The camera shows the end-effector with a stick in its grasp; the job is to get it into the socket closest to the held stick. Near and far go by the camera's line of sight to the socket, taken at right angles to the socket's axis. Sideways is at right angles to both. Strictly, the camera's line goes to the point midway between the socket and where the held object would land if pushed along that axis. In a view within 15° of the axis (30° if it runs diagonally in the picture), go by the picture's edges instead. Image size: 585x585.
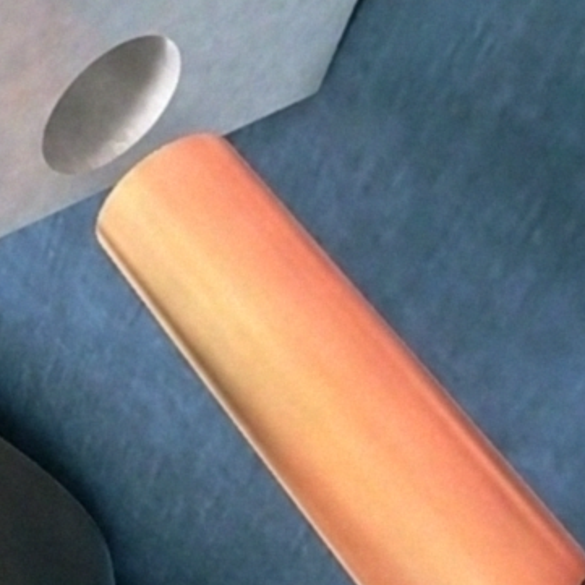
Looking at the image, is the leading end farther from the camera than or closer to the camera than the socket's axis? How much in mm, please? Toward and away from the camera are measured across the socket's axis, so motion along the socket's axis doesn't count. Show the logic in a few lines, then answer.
Leading end at (163, 190), socket at (114, 106)
Gap along the axis ≈ 11.0 mm
Pushed straight in, it lands at (116, 145)
Its miss has a component of 28.8 px farther from the camera
Scale that way ≈ 3.26 px/mm
Offset = 28.8 / 3.26 = 8.8 mm
Answer: 8.8 mm farther
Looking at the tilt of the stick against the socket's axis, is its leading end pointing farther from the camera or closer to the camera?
farther
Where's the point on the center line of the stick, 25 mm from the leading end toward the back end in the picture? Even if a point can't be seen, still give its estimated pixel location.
(262, 312)
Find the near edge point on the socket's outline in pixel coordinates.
(80, 73)
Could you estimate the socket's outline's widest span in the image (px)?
175
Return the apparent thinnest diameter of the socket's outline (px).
88
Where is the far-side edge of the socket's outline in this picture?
(142, 135)
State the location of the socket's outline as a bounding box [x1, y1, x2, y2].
[42, 35, 180, 174]
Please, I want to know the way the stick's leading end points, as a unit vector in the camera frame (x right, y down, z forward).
[-0.61, -0.70, 0.36]
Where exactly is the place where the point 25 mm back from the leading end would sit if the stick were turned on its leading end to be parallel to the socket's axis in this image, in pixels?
(277, 301)
